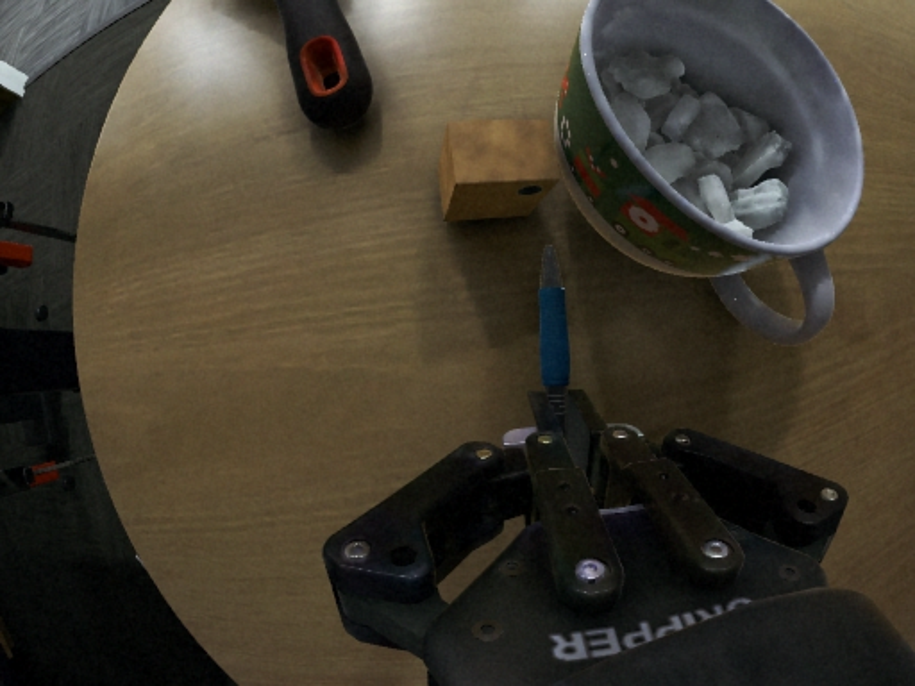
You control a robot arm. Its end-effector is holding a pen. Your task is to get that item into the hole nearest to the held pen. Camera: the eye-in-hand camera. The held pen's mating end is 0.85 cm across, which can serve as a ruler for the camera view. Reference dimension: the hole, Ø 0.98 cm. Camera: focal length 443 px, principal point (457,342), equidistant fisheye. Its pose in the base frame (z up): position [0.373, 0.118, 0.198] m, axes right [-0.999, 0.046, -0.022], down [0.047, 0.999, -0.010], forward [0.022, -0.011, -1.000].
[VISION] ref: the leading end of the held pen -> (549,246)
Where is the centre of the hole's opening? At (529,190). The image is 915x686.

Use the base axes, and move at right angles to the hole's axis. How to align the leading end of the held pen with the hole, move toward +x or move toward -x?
+x
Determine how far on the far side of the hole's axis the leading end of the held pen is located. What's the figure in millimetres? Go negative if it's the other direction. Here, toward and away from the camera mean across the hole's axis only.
+5.2
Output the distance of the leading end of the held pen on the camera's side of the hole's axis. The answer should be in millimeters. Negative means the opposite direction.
-5.2
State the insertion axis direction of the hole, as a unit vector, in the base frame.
[0.08, -1.00, 0.00]
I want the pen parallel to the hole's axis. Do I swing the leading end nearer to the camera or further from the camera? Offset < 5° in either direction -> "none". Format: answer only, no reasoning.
none
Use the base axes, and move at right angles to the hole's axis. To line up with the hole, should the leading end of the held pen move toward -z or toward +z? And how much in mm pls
4.3 mm +z
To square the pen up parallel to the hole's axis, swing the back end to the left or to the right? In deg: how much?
5° right
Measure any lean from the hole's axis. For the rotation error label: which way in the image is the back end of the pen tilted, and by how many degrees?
Left, 5°
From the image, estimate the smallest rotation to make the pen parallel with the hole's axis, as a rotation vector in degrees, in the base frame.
[-1, 0, 6]
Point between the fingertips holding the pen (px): (554,413)
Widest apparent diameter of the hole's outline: 25 px
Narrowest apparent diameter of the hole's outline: 8 px
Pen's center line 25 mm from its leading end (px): (552,310)
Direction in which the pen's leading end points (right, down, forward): [-0.02, -1.00, 0.03]
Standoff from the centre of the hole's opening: 22.1 mm
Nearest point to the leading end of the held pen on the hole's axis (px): (538,244)
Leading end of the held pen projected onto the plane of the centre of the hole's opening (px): (540,193)
